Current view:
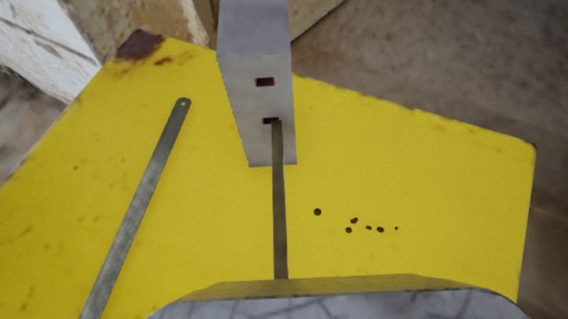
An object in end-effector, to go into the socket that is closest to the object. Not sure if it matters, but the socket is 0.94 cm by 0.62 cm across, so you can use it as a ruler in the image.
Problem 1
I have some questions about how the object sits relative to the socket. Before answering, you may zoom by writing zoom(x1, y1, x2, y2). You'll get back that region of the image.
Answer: zoom(230, 110, 330, 210)
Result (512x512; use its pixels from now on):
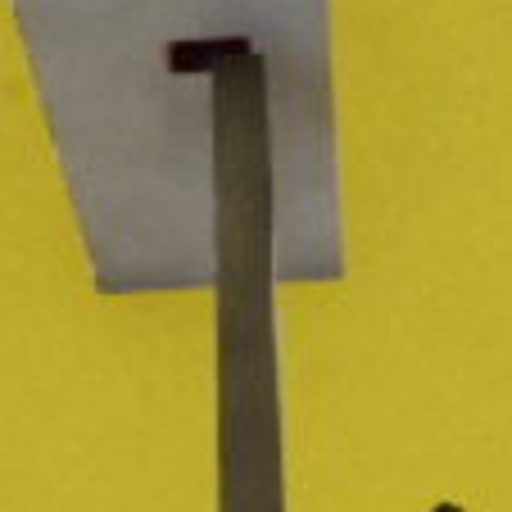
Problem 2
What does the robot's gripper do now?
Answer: Tilt the object's back end 5° away from the viewer, pivoting on its leading end. Roll it 3° clockwise, as seen from its back end. Shift the object 3.4 mm to the left. Then push it straight in.
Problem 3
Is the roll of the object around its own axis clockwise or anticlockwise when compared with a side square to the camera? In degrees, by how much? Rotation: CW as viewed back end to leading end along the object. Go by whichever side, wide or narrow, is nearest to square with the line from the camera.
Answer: Hard to tell from this view: somewhere between 2° clockwise and 32° anticlockwise. I'd look again from closer, or from another side.
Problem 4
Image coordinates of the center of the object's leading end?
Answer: (239, 61)
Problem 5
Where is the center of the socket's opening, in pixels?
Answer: (208, 55)
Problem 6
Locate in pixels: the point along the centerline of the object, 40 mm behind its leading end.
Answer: (247, 364)
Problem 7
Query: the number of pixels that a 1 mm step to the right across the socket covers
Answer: 8.8
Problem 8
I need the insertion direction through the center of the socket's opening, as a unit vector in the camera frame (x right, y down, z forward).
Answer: [-0.04, -0.87, 0.49]
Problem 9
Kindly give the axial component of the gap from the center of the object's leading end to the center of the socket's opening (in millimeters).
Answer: 1.0 mm
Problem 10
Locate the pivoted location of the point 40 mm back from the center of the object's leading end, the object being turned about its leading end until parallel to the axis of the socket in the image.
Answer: (251, 379)
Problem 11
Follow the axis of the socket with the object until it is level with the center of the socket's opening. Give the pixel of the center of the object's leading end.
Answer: (238, 54)
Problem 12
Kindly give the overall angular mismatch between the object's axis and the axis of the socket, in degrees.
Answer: 5°
